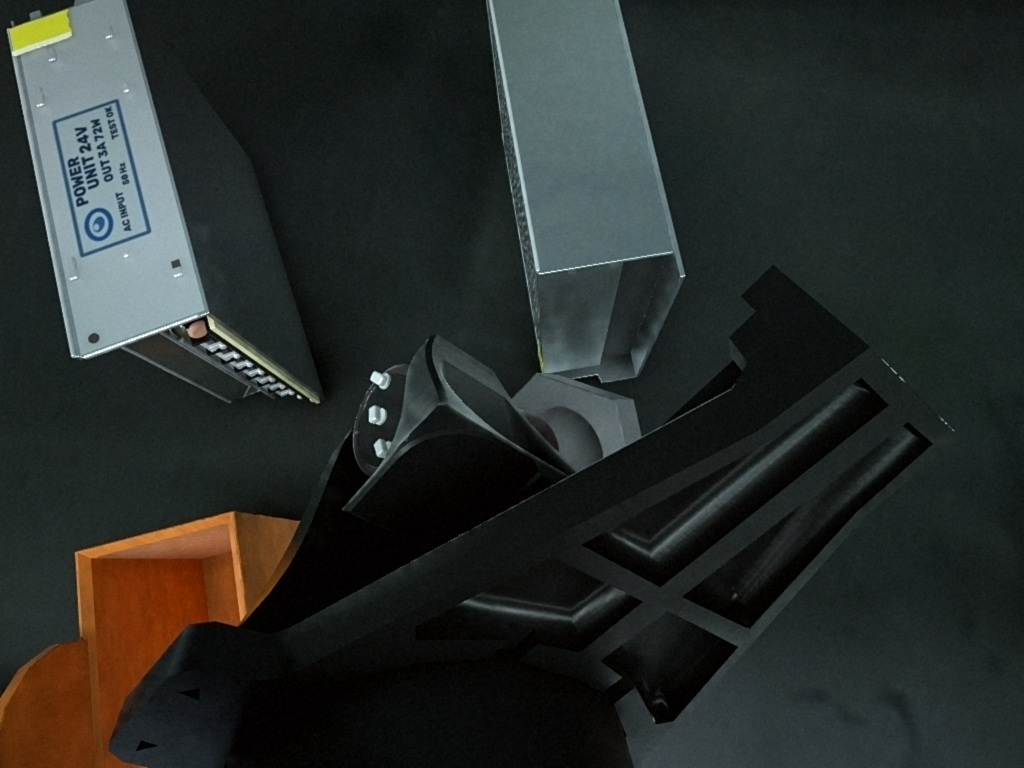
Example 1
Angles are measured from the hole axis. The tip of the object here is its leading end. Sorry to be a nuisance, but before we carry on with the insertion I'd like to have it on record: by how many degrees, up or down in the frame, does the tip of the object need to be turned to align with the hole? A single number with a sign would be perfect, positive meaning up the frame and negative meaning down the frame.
+18.4°
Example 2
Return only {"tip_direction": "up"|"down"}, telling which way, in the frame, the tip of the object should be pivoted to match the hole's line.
{"tip_direction": "up"}
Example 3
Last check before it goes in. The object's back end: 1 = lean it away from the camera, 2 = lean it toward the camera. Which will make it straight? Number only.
2
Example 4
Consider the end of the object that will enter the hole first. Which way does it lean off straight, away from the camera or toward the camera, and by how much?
Toward the camera, 11.6°
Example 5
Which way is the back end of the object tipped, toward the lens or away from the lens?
Away from the lens
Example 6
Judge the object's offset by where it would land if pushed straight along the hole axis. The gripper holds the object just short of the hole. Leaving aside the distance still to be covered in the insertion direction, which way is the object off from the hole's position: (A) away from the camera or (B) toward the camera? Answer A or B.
A
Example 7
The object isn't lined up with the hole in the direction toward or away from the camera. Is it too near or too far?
Too far
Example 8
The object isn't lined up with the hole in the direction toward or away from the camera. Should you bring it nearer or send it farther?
Nearer
